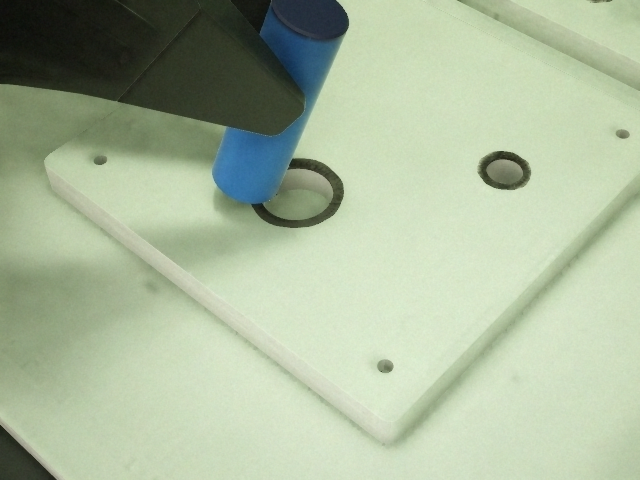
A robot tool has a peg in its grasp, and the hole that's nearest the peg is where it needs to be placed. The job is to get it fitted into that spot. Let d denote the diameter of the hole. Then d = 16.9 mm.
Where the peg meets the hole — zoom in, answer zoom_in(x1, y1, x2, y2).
zoom_in(110, 0, 420, 310)
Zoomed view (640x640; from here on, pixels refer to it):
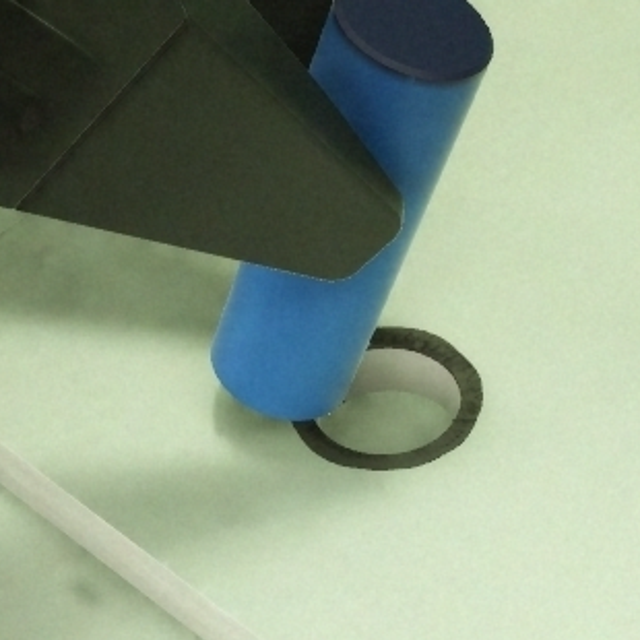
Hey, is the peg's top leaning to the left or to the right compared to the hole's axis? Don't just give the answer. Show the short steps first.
Leading end at (279, 369)
30 mm back along its center line: (357, 170)
If it were straight, that would be at (255, 162)
The difference has a component of 100.5 px to the right
At about 9.92 px/mm, that's 100.5 / 9.92 = 10.1 mm
Its top leans asin(10.1 / 30) = 20° that way, so its leading end points to the left
Answer: Right
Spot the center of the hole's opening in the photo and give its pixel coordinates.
(385, 398)
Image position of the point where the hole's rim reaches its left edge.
(309, 404)
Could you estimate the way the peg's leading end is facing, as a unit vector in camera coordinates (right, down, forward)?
[-0.31, 0.63, 0.71]
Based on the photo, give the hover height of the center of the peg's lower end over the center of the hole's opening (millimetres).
5.8 mm
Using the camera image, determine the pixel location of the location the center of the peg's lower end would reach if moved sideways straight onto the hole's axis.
(383, 362)
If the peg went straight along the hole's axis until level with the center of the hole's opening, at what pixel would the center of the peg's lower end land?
(283, 404)
